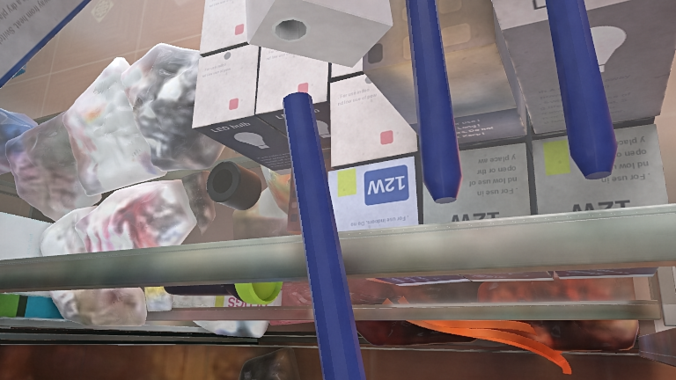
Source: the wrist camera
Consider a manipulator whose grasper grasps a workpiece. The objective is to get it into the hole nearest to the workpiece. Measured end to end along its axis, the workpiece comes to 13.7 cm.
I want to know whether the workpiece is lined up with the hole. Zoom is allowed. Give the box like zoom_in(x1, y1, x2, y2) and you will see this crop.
zoom_in(180, 0, 470, 290)
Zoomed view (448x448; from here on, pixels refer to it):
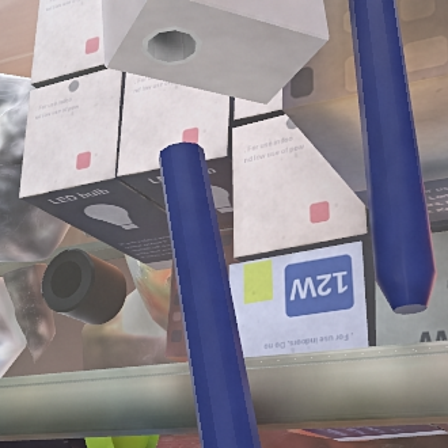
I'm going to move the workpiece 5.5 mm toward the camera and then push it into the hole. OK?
No. That move goes the wrong way. Swing the workpiece's rear end 4° left, pivoting on its leading end. Shift the workpiece 5.5 mm away from the camera. Then guide it straight in.
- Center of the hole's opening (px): [171, 46]
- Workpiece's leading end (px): [181, 154]
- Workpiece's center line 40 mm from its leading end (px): [219, 377]
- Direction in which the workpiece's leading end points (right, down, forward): [-0.17, -0.93, 0.33]
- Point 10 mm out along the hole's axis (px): [175, 91]
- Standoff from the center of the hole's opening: 26.3 mm
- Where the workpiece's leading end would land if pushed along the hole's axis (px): [170, 27]
